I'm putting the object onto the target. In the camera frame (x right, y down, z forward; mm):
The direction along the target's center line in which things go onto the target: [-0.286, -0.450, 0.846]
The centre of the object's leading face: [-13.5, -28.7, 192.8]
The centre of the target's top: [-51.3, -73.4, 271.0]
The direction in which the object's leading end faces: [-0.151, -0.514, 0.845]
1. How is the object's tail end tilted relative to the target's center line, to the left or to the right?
left

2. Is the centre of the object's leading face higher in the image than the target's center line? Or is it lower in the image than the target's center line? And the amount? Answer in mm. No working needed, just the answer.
lower, 2.7 mm

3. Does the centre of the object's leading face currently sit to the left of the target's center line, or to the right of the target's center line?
right

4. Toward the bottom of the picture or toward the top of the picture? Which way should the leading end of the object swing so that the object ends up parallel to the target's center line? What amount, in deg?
down, 3°
